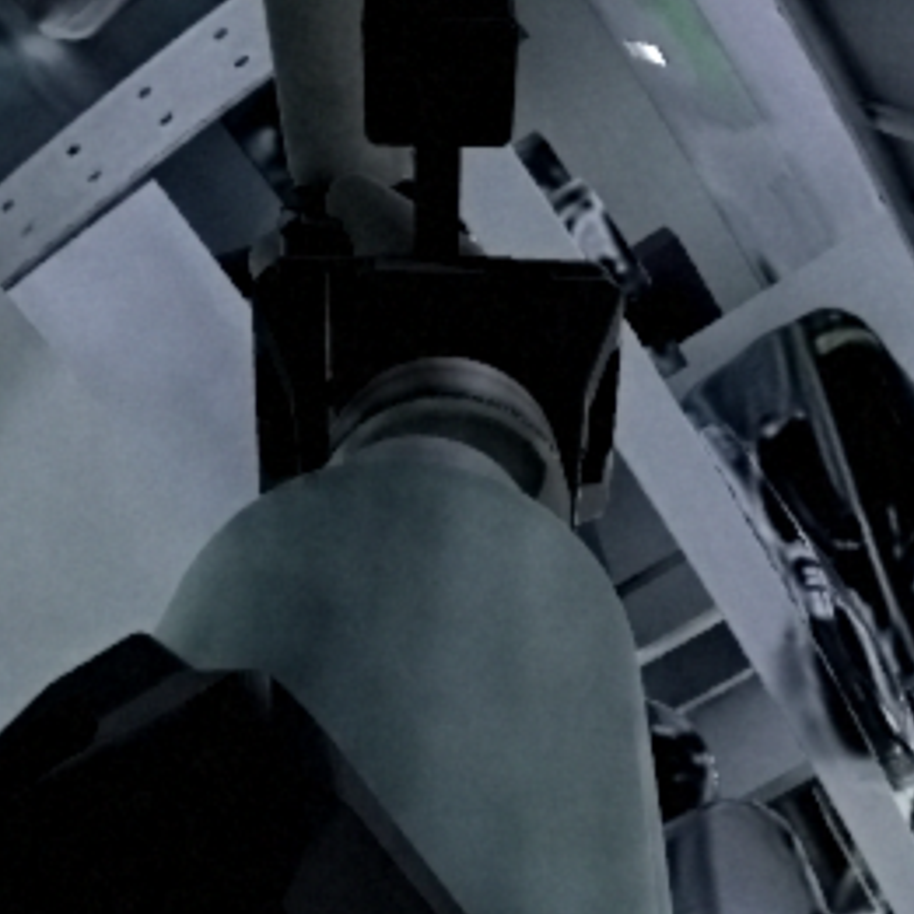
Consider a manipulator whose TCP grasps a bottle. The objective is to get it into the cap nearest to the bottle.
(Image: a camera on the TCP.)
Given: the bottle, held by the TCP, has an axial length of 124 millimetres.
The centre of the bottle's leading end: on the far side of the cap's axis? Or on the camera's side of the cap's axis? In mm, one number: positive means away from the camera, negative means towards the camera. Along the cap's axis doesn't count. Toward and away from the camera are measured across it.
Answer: -2

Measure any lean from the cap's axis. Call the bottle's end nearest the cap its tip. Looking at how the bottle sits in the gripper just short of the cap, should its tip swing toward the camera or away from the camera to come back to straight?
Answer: Its tip should swing 2.0° away from the camera.

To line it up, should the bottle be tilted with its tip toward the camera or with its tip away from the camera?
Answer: Tilt it 2.0° with its tip away from the camera.

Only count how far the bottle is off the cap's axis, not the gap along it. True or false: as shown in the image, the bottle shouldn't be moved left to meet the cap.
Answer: True

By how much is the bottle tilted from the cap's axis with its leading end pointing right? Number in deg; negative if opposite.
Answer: 3.9

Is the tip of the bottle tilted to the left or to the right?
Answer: The tip is tilted to the right.
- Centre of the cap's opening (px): x=443, y=519
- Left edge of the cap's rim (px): x=325, y=519
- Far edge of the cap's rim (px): x=443, y=621
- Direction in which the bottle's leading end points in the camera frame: [0.14, -0.44, 0.89]
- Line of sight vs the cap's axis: 25.4 degrees
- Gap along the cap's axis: 14 mm
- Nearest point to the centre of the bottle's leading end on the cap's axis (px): x=444, y=550
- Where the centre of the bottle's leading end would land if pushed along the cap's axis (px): x=421, y=508
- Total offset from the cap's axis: 5 mm
